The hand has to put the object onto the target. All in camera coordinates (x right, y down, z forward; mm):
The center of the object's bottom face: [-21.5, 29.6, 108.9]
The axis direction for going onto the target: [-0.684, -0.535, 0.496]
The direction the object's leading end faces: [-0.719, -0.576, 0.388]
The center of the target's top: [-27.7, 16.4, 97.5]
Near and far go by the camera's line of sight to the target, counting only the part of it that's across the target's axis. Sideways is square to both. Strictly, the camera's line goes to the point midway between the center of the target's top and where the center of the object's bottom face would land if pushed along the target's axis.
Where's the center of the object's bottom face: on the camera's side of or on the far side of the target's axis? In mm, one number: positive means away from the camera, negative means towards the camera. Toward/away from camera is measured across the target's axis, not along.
17.6
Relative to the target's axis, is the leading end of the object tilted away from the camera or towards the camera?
Towards
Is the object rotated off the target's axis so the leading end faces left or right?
Left
